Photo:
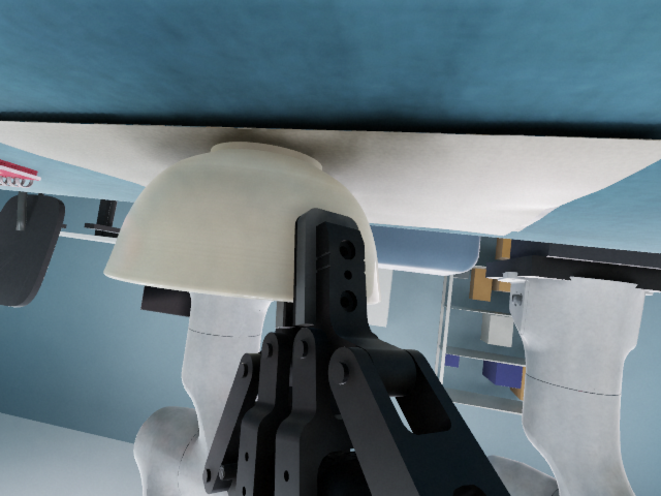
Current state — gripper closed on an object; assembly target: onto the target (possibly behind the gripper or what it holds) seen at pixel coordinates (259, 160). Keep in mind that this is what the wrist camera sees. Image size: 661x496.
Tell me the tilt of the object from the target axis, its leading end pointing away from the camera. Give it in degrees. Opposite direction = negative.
-1
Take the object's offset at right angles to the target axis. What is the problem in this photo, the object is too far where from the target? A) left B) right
B
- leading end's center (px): [267, 161]
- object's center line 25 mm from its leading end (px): [261, 214]
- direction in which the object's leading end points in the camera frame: [0.11, -0.99, 0.06]
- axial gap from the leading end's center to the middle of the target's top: 1.2 mm
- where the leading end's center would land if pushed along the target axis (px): [268, 158]
